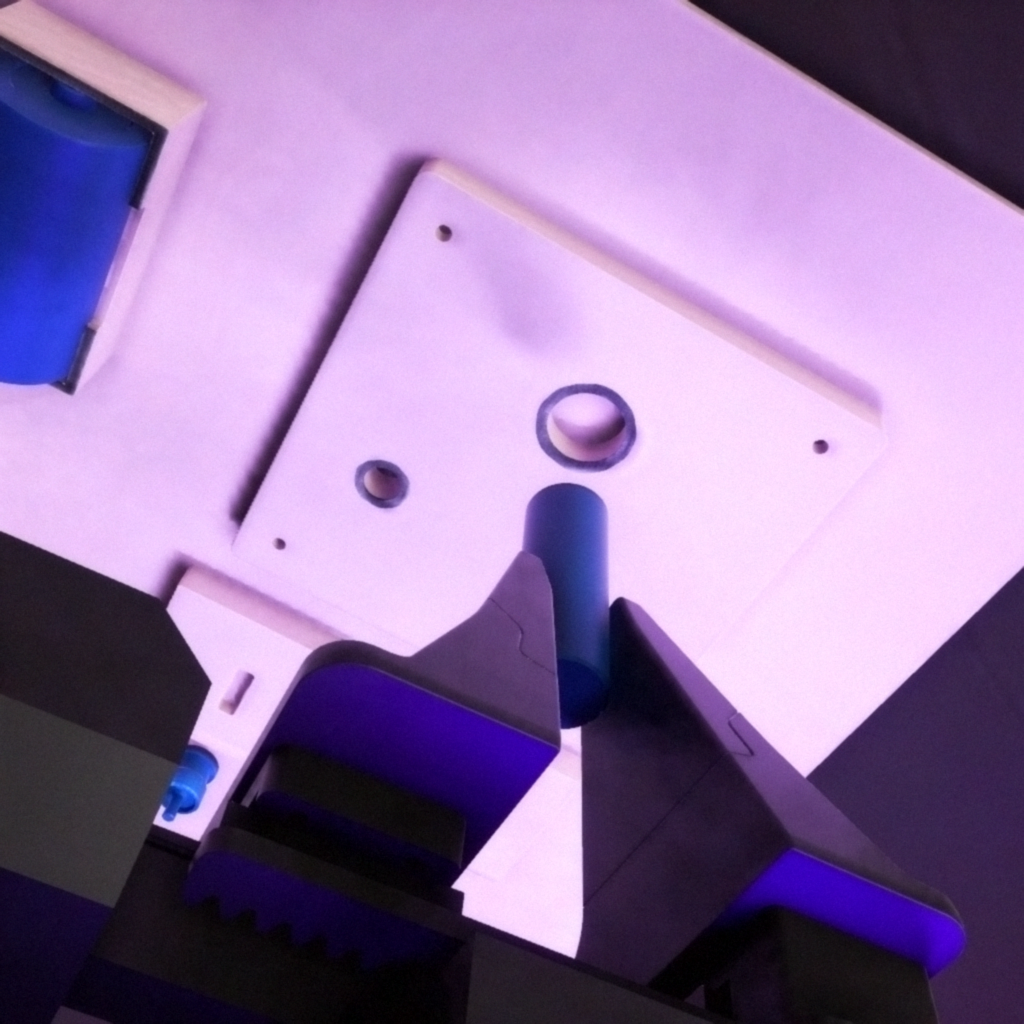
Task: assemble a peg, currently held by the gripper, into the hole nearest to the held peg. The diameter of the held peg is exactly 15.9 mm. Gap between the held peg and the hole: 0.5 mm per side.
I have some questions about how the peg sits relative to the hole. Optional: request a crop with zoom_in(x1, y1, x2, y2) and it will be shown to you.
zoom_in(370, 350, 830, 810)
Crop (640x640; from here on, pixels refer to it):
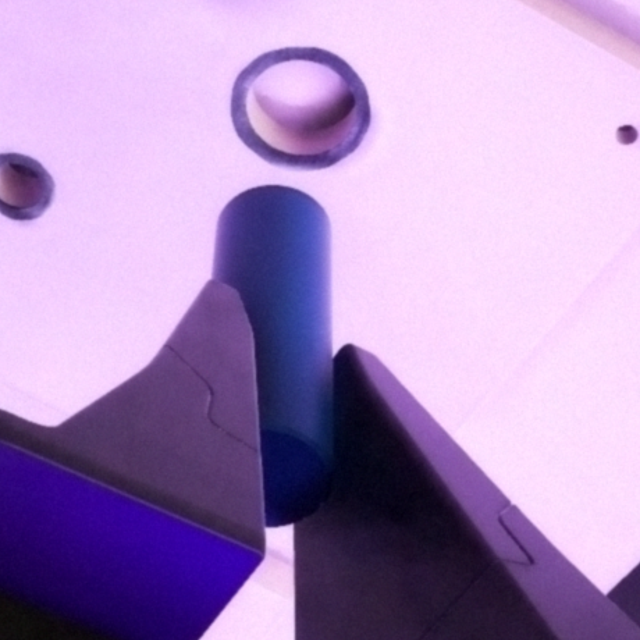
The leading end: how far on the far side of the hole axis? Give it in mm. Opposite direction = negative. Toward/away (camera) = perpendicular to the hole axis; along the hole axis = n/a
-0.4
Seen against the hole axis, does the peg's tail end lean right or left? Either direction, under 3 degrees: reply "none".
right
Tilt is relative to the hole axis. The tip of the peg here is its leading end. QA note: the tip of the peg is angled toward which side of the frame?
Left
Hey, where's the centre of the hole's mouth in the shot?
(300, 109)
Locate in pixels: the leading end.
(273, 231)
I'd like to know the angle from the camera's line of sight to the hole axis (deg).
30
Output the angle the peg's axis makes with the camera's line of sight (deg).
34
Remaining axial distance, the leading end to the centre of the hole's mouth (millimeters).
35.2 mm
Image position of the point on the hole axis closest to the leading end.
(277, 234)
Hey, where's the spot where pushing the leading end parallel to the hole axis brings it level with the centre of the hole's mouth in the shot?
(297, 106)
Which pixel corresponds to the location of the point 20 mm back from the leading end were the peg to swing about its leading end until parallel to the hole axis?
(257, 317)
